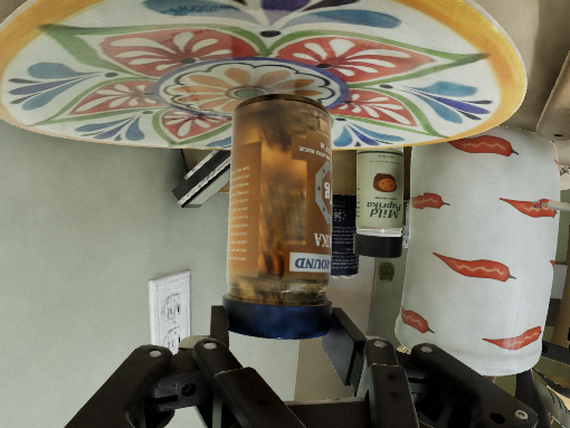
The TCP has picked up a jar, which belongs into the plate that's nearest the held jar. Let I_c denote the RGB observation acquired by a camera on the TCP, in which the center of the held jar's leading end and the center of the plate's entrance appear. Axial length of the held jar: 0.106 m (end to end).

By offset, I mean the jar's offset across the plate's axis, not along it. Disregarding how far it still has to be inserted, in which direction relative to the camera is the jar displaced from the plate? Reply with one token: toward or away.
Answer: toward

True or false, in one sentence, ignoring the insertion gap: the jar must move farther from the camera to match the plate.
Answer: True, it must move farther from the camera.

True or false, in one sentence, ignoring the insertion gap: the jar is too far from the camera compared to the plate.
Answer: False, it is not too far from the camera.

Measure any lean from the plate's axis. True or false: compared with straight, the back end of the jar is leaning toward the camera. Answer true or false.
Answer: true

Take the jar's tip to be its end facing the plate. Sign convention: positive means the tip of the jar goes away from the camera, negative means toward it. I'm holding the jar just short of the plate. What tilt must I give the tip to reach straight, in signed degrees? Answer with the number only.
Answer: -9

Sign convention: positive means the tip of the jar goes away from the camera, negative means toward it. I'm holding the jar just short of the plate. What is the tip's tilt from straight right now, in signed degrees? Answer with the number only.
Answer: 9

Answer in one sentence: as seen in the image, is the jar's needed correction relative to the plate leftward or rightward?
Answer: Its needed correction is leftward.

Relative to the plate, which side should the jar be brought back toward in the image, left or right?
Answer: Left
